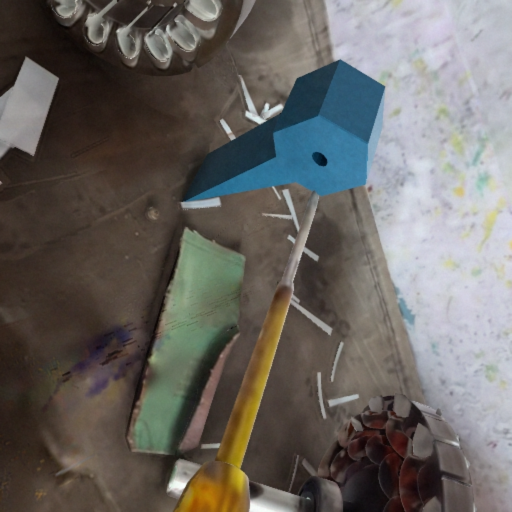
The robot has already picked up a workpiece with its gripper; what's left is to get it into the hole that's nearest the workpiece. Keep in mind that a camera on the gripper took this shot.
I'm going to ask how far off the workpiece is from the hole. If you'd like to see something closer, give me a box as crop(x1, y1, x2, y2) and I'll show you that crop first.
crop(230, 120, 370, 260)
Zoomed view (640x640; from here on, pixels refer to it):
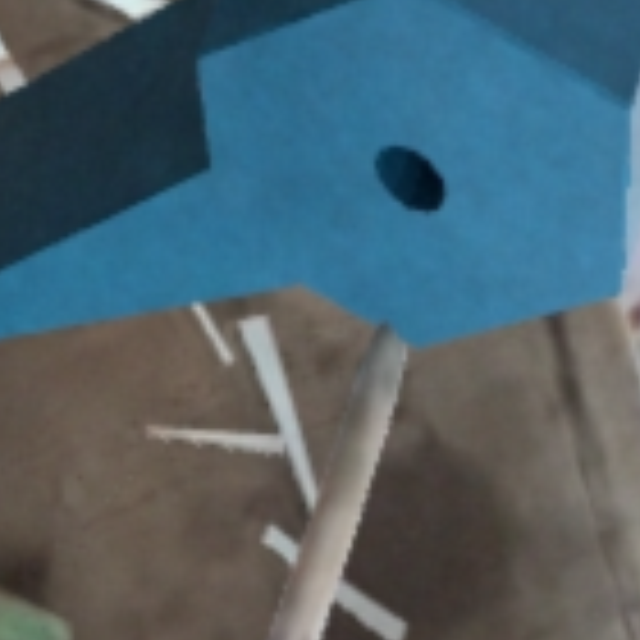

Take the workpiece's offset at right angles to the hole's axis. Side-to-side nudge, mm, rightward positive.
-3.1 mm

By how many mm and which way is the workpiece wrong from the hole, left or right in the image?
3.1 mm right

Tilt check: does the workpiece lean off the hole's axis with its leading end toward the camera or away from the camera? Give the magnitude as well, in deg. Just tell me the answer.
Away, 9°

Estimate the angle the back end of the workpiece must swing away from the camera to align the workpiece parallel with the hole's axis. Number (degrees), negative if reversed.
9

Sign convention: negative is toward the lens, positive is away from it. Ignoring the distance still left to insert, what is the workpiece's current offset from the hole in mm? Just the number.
3.5

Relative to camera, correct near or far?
Near

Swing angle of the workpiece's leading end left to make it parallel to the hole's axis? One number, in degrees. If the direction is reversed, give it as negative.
-1

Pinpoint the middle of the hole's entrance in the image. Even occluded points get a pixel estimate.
[410, 179]

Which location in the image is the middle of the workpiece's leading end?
[394, 335]

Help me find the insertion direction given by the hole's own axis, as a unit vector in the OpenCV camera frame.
[0.31, -0.77, 0.55]

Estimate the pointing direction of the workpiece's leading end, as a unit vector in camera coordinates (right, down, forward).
[0.27, -0.68, 0.68]

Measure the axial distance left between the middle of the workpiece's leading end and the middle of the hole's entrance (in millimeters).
14.0 mm

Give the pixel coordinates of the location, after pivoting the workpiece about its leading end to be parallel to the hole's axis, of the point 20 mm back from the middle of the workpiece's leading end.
[330, 517]

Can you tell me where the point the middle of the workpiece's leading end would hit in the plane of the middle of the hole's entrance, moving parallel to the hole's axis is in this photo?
[435, 219]

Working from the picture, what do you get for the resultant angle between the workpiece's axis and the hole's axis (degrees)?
9°
